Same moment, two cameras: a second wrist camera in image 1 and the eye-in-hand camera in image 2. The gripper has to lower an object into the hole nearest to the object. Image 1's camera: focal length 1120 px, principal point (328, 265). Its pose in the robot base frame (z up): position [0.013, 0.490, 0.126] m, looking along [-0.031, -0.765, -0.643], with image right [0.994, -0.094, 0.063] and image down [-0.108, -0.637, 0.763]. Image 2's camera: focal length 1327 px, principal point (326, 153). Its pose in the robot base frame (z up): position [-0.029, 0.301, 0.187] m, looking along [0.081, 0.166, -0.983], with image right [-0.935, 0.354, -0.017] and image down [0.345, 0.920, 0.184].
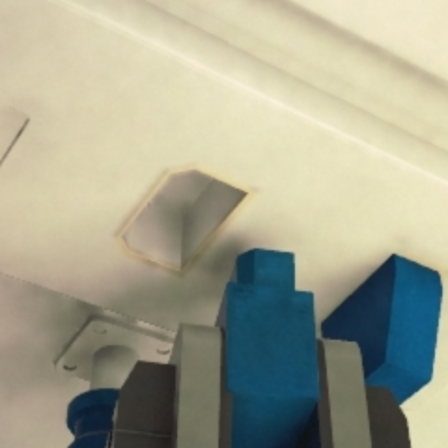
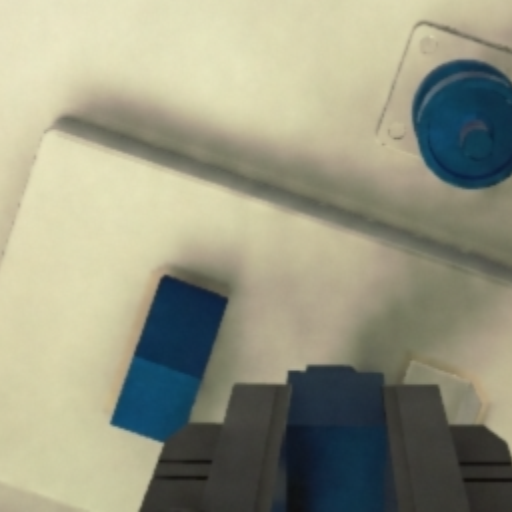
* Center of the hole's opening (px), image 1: (179, 220)
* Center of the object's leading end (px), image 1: (254, 285)
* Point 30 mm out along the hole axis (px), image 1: (174, 393)
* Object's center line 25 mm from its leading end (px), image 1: (257, 431)
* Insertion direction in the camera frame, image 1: [-0.06, -0.76, 0.64]
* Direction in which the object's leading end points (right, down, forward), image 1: [-0.05, -0.76, 0.65]
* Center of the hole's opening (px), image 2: (425, 439)
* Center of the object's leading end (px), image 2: (336, 425)
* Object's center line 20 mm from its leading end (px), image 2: (336, 491)
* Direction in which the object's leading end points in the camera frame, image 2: [0.01, -0.19, 0.98]
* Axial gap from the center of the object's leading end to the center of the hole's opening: 6.5 mm
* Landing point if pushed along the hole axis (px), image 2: (336, 406)
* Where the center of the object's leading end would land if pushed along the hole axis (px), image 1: (254, 252)

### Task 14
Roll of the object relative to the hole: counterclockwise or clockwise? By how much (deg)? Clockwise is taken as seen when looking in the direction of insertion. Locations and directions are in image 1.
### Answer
Counterclockwise, 19°

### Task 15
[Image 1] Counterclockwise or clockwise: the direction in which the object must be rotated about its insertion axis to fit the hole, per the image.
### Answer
clockwise

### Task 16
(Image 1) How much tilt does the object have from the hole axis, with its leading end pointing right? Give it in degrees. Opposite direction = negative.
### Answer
1

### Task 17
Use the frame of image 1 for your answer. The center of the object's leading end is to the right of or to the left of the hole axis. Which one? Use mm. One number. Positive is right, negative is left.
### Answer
11.0

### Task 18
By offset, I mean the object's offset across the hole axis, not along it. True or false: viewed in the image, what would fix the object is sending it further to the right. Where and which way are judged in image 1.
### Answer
False

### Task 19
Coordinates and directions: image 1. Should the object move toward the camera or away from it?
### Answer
toward

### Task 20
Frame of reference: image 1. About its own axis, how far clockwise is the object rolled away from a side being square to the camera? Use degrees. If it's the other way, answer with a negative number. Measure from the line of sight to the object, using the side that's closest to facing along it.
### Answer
13

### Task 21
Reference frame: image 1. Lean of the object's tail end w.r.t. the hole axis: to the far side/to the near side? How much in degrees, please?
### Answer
0°

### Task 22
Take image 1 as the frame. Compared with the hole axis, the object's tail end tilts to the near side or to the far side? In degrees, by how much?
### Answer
0°
